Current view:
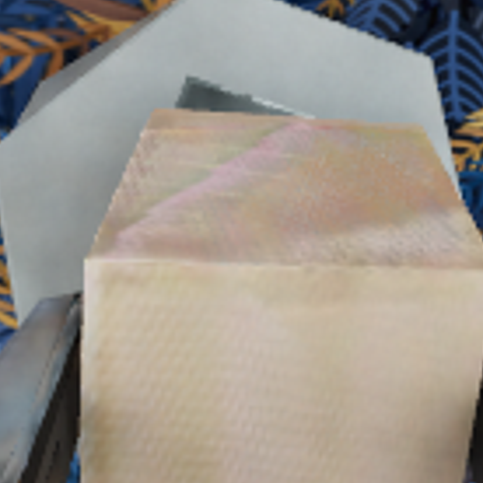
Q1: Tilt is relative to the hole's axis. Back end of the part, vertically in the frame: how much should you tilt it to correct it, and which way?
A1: 23°, up
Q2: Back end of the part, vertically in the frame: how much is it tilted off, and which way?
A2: 23°, down
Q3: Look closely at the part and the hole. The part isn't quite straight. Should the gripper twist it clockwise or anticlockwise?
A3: clockwise
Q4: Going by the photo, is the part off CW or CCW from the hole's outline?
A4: It's off 16° CCW.
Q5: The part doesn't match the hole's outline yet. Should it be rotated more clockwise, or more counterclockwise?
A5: It should be rotated more clockwise.
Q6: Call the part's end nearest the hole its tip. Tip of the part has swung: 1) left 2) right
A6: 2
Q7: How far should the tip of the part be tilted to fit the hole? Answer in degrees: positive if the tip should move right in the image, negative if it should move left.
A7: -11°
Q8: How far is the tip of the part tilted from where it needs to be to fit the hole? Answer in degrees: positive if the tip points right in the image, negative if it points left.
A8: +11°
